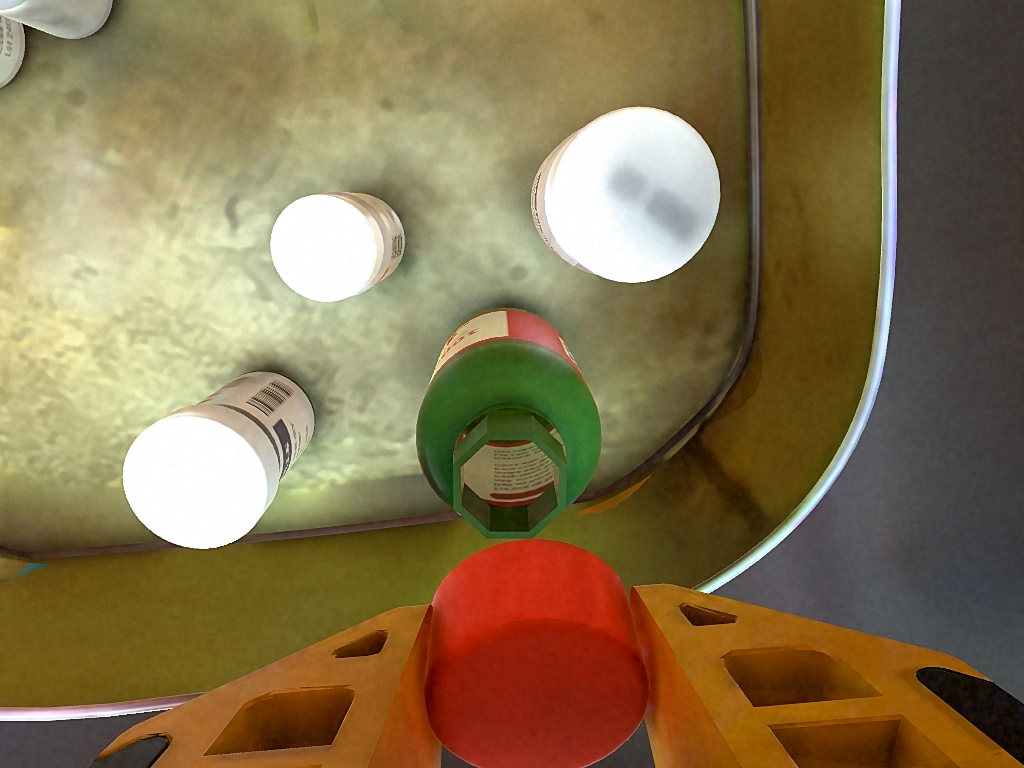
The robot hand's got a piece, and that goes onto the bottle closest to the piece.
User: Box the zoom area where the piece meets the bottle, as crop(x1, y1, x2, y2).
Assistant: crop(310, 320, 720, 730)
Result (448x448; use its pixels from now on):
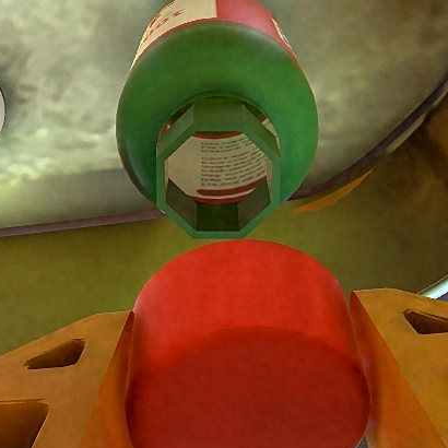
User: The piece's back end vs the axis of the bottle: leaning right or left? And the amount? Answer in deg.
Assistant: 0 deg
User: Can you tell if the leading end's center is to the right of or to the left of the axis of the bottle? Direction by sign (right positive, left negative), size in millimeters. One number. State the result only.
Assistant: +2
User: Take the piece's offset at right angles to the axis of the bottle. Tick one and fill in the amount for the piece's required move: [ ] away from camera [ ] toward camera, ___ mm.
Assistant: Toward camera, 5 mm
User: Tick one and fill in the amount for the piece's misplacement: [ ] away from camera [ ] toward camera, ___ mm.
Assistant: Away from camera, 5 mm
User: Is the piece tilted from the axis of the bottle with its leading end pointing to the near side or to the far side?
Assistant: near side
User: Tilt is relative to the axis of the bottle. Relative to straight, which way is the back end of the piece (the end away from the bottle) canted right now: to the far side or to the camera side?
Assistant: Far side
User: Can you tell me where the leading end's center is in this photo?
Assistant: (240, 323)
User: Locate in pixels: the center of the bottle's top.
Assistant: (217, 182)
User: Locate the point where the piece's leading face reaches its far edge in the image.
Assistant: (244, 399)
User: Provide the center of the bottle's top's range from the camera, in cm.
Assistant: 12.9 cm
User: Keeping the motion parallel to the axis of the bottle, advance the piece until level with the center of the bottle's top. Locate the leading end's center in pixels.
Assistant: (231, 210)
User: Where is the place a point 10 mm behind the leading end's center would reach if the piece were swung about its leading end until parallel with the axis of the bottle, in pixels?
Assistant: (244, 373)
